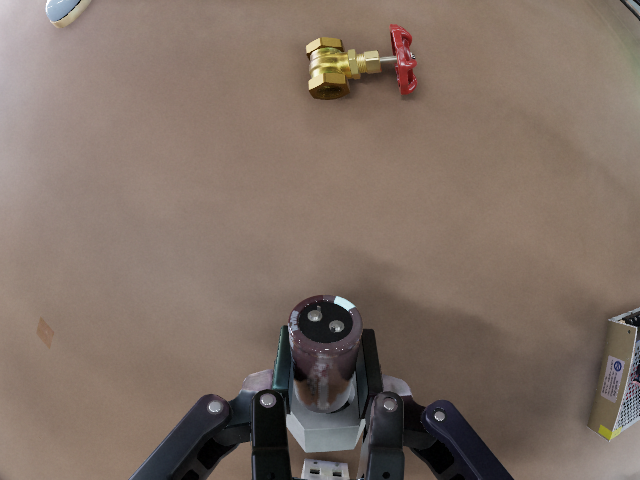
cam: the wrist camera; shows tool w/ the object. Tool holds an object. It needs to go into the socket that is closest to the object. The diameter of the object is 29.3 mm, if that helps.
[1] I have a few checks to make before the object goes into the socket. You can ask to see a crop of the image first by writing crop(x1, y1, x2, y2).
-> crop(210, 260, 430, 480)
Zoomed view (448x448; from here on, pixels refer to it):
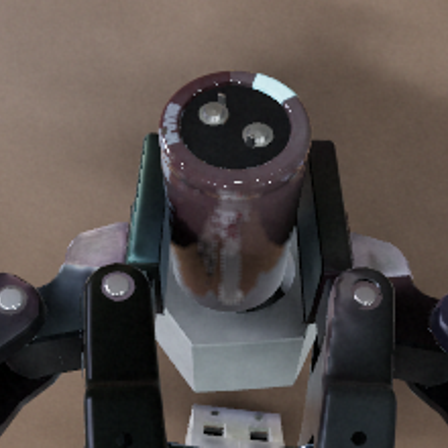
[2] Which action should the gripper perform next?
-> Tilt the object's tail end 8 degrees away from the camera, pivoting on its leading end. Move the object 0.0029 m right and 0.0057 m away from the camera. Then push it straight in.
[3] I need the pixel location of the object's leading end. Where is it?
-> (229, 263)
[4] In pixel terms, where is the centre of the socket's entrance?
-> (239, 266)
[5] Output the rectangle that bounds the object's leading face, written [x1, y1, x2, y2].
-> [173, 217, 285, 313]
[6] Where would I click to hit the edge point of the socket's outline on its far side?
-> (241, 225)
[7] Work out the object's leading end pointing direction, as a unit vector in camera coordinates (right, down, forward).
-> [-0.01, 0.81, 0.59]
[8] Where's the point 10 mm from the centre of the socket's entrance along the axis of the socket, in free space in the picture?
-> (240, 246)
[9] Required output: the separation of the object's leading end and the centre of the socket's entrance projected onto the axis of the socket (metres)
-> 0.0097 m
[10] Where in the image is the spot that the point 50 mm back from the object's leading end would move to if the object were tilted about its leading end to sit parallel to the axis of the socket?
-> (233, 128)
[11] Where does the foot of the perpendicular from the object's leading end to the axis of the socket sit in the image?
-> (240, 247)
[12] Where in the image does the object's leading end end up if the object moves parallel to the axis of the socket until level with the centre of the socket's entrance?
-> (228, 283)
